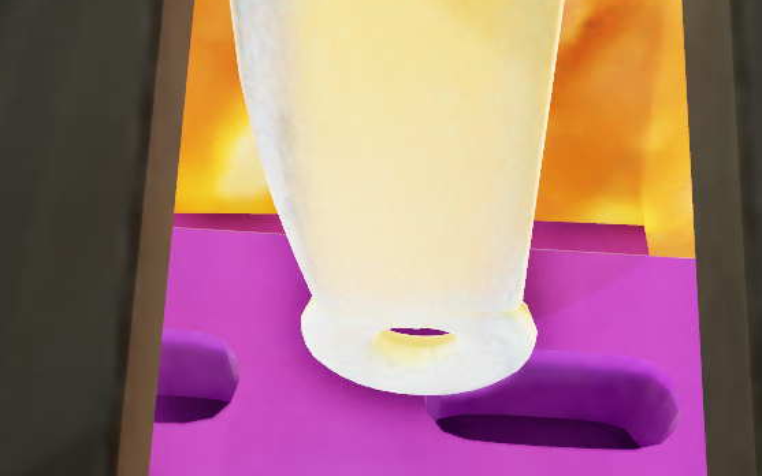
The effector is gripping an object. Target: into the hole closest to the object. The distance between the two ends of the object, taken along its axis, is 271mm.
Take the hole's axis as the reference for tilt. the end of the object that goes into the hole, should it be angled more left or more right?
left
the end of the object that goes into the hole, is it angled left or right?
right
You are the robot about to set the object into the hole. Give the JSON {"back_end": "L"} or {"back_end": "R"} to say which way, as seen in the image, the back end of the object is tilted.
{"back_end": "L"}
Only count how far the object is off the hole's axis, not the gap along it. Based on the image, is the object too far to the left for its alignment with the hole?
Yes
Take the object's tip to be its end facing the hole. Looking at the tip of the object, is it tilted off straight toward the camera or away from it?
Toward
